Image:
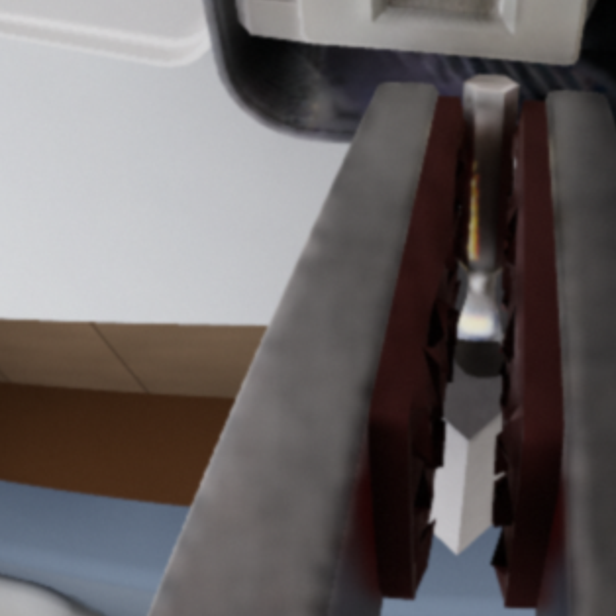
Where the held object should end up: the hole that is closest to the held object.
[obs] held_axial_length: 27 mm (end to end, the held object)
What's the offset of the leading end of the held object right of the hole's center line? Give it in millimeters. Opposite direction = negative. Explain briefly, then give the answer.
Leading end at x=479, y=338, hole at x=483, y=351
Gap along the axis ≈ 3.1 mm
Pushed straight in, it lands at x=477, y=355
Its miss has a component of 5.5 px left
Scale that way ≈ 9.67 px/mm
Offset = 5.5 / 9.67 = 0.6 mm
Final answer: -0.6
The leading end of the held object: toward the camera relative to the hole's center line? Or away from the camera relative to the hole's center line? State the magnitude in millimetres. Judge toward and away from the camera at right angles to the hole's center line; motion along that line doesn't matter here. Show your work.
Leading end at x=479, y=338, hole at x=483, y=351
Gap along the axis ≈ 3.1 mm
Pushed straight in, it lands at x=477, y=355
Its miss has a component of 3.6 px toward the camera
Scale that way ≈ 8.16 px/mm
Offset = 3.6 / 8.16 = 0.4 mm
Final answer: Toward, 0.4 mm
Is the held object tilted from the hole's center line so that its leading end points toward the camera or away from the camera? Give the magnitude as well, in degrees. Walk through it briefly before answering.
If it were straight, the held object would be seen about 33° from end-on
It's seen about 51° from end-on
Its rear end leans 51 - 33 = 18° away from the camera, so its leading end points toward the camera
Final answer: Toward, 18°
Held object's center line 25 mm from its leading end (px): x=490, y=107
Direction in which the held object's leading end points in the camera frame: [-0.03, 0.88, 0.48]
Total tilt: 18°
